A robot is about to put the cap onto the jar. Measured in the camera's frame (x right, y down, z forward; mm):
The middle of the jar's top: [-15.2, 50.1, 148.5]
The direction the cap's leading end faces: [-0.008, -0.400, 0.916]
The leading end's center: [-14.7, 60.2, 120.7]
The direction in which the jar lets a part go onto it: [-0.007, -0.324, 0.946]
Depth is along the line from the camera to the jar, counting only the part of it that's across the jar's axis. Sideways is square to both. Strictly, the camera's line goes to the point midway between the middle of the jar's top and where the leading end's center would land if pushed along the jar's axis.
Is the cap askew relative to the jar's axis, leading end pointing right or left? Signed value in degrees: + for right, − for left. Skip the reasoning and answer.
-1

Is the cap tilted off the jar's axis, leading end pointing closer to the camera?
yes

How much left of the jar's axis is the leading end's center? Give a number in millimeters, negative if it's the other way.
-0.4

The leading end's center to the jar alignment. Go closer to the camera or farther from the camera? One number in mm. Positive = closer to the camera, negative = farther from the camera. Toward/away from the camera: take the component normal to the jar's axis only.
0.5
